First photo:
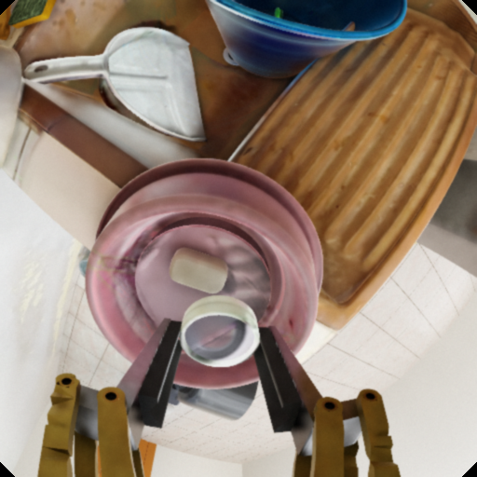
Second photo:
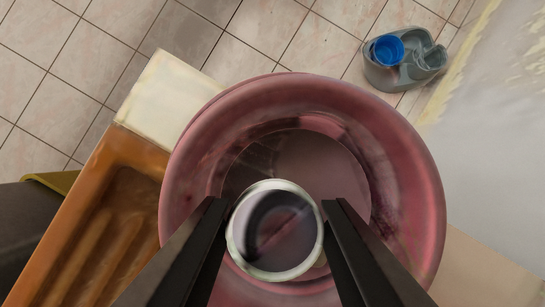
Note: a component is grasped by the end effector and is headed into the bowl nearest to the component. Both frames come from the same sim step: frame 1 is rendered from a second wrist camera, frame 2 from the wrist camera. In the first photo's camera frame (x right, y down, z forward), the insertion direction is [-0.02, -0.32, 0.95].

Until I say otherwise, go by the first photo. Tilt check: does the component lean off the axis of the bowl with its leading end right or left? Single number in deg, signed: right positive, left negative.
-1

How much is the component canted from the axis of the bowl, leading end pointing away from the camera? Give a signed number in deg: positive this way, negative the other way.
1

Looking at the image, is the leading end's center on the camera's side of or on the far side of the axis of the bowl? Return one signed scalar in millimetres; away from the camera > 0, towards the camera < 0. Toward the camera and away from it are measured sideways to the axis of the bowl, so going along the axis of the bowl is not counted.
-4
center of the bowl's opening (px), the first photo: (194, 324)
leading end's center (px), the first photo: (219, 325)
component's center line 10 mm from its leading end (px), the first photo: (219, 335)
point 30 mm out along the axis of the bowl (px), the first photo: (187, 357)
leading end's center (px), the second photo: (274, 221)
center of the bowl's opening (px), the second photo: (304, 216)
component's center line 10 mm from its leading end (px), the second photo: (274, 228)
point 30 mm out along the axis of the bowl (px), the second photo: (316, 236)
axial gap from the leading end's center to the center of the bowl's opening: 2 mm
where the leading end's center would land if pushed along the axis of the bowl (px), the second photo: (274, 220)
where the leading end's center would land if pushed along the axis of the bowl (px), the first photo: (220, 323)

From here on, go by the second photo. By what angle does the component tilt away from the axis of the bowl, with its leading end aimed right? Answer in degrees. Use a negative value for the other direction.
1
